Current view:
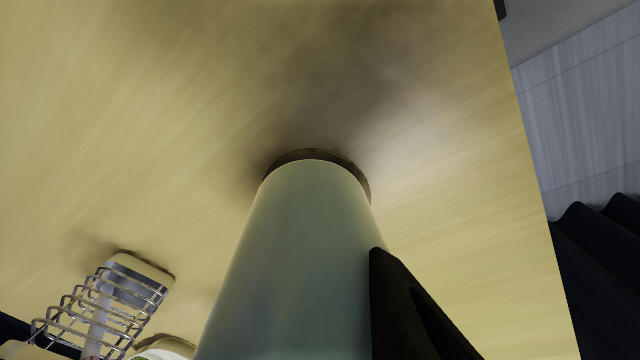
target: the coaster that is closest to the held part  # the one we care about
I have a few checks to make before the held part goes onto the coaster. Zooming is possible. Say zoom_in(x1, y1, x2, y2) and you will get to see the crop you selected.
zoom_in(180, 10, 510, 340)
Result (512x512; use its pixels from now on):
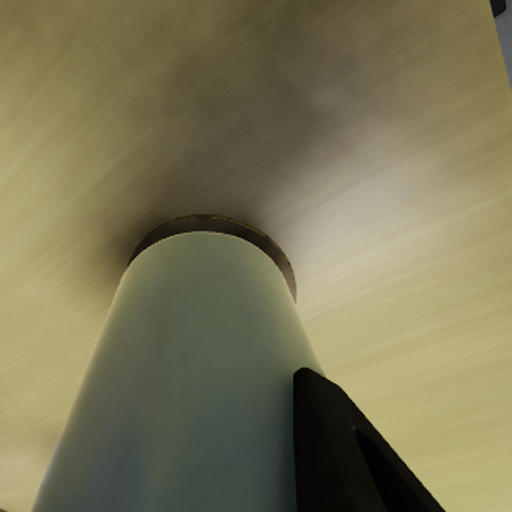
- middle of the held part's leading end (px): (204, 305)
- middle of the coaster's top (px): (208, 297)
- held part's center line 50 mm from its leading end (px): (204, 396)
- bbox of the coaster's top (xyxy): [124, 217, 297, 358]
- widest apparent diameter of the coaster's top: 173 px
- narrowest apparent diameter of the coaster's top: 139 px
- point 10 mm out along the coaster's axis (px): (206, 309)
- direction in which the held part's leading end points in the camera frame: [-0.04, -0.52, 0.85]
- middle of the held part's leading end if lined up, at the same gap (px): (205, 313)
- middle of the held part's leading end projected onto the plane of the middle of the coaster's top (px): (207, 289)
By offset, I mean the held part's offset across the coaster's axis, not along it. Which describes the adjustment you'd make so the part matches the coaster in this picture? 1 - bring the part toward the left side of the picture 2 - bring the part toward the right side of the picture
2
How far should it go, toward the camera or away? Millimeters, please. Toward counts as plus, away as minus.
-5.1 mm
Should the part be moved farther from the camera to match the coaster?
Yes
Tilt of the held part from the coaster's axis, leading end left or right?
left
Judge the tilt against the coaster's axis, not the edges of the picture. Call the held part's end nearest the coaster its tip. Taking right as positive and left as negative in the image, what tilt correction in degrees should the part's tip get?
9°
